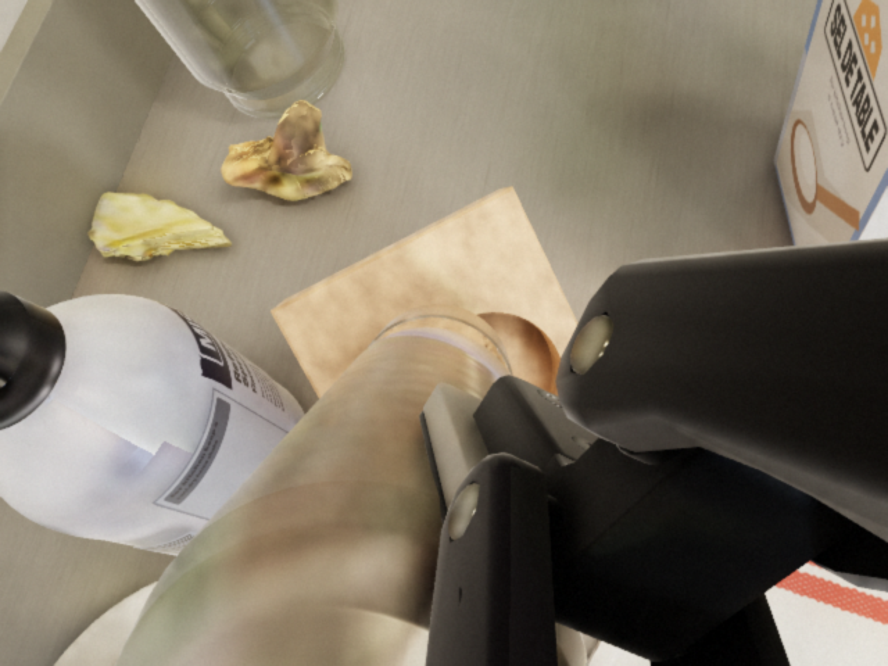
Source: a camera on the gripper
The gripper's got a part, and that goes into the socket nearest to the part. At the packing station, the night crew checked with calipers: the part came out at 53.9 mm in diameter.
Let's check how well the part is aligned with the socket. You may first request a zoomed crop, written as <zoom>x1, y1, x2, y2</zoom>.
<zoom>90, 90, 640, 640</zoom>
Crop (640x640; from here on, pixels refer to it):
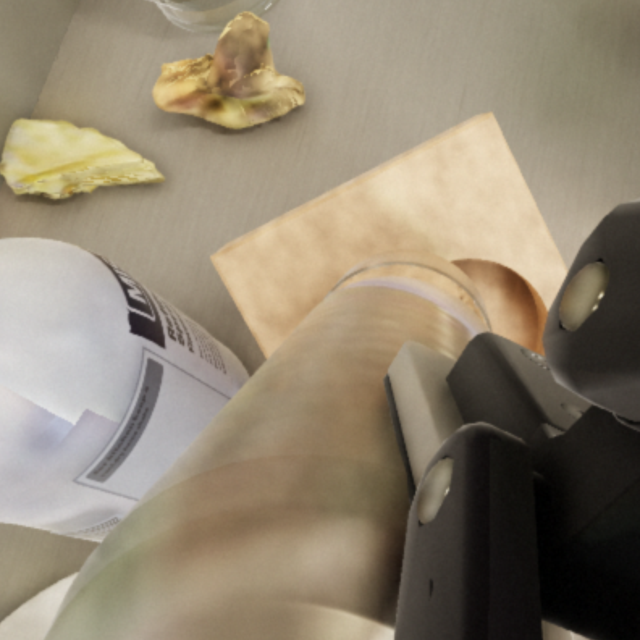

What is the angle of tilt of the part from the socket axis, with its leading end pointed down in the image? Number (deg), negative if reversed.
+1

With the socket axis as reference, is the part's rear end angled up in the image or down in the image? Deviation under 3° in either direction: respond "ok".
ok
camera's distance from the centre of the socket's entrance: 28.6 cm
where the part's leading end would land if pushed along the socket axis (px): [404, 324]
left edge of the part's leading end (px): [323, 331]
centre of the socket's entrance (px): [469, 342]
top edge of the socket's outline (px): [470, 258]
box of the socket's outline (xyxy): [385, 258, 552, 422]
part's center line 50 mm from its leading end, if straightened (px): [416, 373]
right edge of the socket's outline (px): [552, 340]
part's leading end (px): [405, 331]
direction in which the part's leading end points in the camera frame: [0.04, -0.14, 0.99]
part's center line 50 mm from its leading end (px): [396, 369]

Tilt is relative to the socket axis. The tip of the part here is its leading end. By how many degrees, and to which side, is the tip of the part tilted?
6° to the right

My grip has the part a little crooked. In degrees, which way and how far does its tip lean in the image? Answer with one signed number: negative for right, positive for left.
-6°

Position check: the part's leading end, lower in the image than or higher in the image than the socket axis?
higher

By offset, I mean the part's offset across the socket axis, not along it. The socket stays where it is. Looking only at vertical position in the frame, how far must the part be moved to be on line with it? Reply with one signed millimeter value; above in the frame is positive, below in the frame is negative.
-6.3 mm
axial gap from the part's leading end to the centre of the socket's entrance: 1.05 cm
